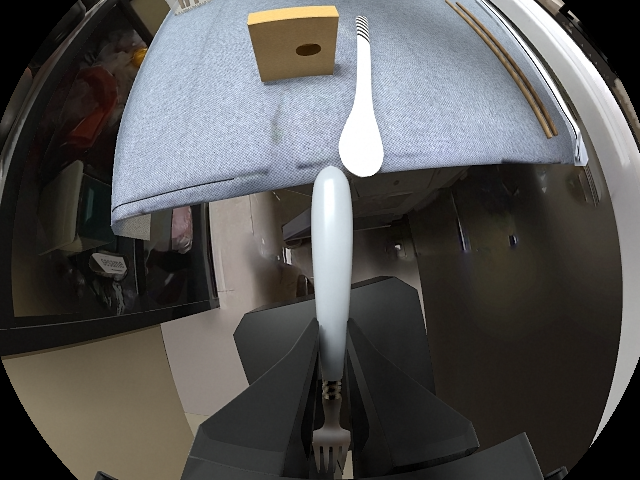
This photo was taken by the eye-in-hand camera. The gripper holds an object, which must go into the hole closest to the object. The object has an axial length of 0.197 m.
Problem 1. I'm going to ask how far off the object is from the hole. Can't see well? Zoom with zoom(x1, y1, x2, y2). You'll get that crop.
zoom(120, 0, 440, 320)
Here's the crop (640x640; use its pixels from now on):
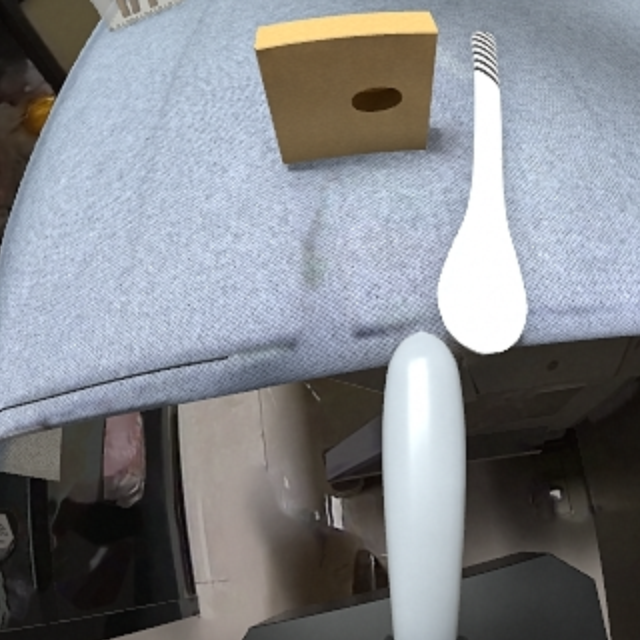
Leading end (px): x=422, y=331
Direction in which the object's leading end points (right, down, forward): [-0.01, -1.00, -0.05]

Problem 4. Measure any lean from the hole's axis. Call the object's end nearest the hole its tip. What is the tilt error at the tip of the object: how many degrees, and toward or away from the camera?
11° toward the camera
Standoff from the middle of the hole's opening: 97 mm
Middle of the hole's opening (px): x=376, y=99
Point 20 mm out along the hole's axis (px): x=383, y=133

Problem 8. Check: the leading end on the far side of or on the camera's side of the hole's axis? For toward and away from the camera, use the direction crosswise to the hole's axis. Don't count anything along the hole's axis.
Camera's side

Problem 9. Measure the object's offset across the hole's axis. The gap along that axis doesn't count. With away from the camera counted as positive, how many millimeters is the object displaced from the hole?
-9 mm

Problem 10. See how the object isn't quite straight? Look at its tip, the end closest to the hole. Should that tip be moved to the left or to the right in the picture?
Left
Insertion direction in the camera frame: [-0.13, -0.98, 0.14]
